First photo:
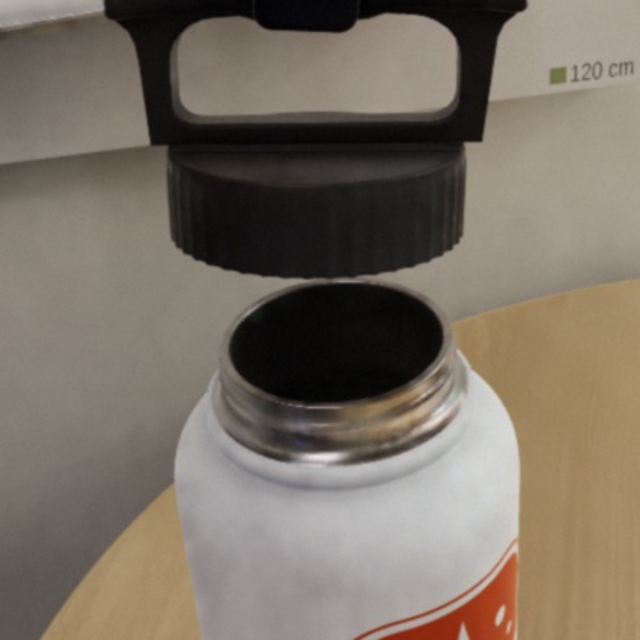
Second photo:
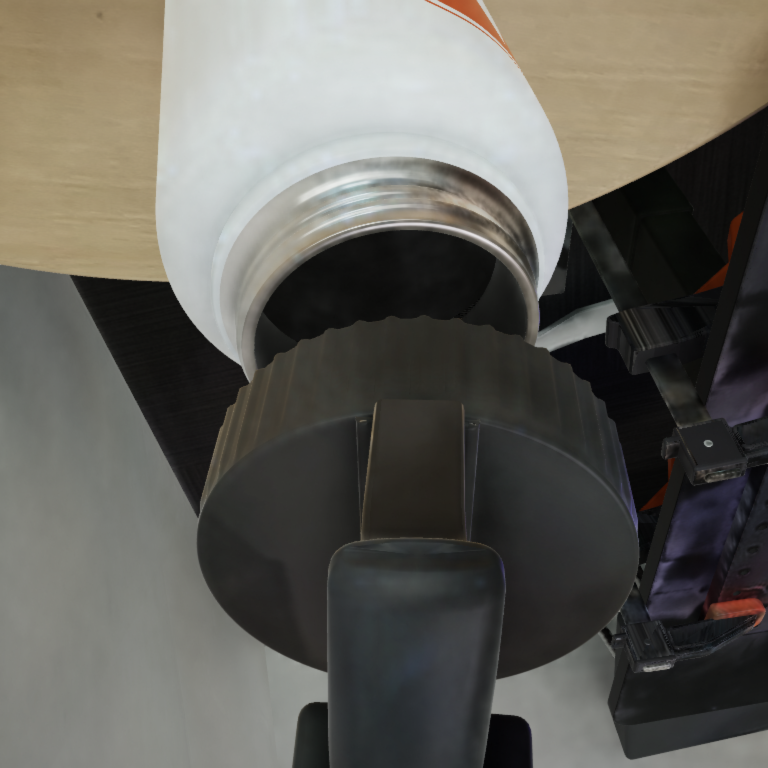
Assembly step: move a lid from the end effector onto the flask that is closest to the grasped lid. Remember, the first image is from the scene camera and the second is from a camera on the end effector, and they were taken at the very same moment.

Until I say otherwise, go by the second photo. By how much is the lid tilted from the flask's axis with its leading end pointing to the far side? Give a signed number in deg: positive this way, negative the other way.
5
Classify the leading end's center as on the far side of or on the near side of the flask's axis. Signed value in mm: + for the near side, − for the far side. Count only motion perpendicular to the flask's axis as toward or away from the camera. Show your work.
The second photo: leading end at (417, 473), flask at (393, 346)
The first photo: leading end at (316, 230), flask at (334, 336)
Let g be the gap along the axis, d the offset away from the second photo's camera, and s the offset to the right in the second photo
s ≈ -0.9 mm
In the second photo it looks 22.0 mm out along the axis: 0.69 g + 0.73 d = 22.0
In the first photo it looks -2.2 mm across the axis (right is positive): -0.99 d + 0.1 s = -2.2
Solving: g = 29.6 mm, d = 2.1 mm
Answer: -2.1
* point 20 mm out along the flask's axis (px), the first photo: (329, 267)
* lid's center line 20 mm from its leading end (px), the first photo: (315, 145)
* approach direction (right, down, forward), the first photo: [0.09, 0.82, 0.56]
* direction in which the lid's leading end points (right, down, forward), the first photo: [0.02, 0.92, 0.39]
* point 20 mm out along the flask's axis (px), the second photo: (411, 422)
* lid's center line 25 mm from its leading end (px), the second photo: (414, 595)
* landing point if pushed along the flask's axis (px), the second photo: (390, 355)
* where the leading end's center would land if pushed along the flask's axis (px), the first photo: (325, 336)
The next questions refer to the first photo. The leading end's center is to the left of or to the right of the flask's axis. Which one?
left
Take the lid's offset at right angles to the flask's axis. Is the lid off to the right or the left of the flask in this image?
The left
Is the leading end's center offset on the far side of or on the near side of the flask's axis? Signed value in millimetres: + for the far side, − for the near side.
0.7
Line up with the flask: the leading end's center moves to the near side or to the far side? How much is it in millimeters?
0.7 mm to the near side
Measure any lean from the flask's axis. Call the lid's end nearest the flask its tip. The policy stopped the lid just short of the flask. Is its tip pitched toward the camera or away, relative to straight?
Its tip is pitched toward the camera.
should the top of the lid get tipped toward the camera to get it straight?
yes
